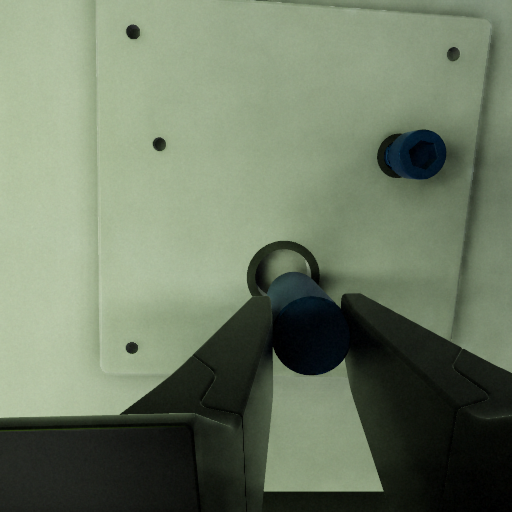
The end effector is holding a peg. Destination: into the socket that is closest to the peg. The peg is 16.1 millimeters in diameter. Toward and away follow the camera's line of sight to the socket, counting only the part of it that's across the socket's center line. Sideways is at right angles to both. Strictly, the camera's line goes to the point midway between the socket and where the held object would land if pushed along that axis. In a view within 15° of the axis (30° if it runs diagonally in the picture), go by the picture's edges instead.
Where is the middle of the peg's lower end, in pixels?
(293, 298)
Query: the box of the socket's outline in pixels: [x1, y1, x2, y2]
[255, 249, 311, 304]
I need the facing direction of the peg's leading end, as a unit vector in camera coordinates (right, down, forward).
[0.00, -0.07, 1.00]
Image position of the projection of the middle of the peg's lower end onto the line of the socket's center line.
(284, 278)
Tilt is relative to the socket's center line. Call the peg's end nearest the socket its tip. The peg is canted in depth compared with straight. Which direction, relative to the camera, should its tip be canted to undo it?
Toward the camera
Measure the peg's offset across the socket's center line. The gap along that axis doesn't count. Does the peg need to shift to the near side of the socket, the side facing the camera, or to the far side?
near
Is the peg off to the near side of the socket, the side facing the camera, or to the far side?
far
